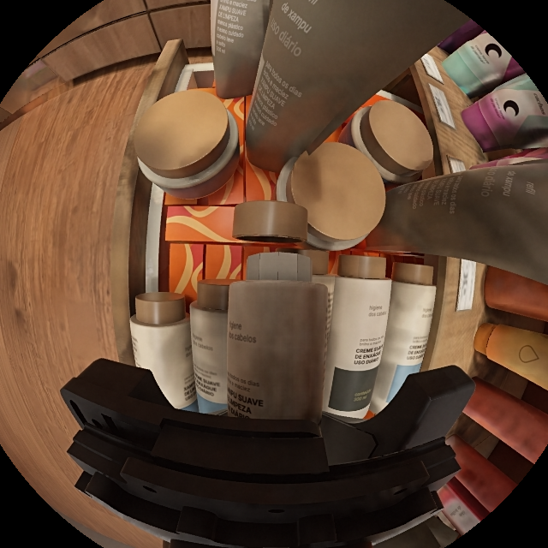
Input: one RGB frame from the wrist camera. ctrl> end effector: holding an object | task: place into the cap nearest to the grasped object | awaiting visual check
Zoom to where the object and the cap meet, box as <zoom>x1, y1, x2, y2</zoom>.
<zoom>170, 210, 420, 460</zoom>
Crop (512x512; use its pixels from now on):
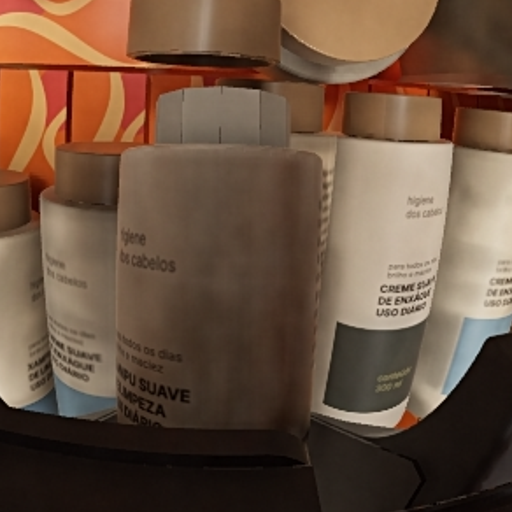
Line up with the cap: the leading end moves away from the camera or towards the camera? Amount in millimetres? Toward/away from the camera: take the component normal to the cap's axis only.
Unclear from this view: probably between 12.0 mm towards and 12.0 mm away. A closer look or another angle would help.
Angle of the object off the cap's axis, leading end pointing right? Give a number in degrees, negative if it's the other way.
-1
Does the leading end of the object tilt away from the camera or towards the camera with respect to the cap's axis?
Away
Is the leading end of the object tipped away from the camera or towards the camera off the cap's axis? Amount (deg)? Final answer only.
13° away
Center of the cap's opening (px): (203, 61)
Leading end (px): (222, 103)
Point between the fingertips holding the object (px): (208, 419)
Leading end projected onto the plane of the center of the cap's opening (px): (224, 62)
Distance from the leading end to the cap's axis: 6.4 mm
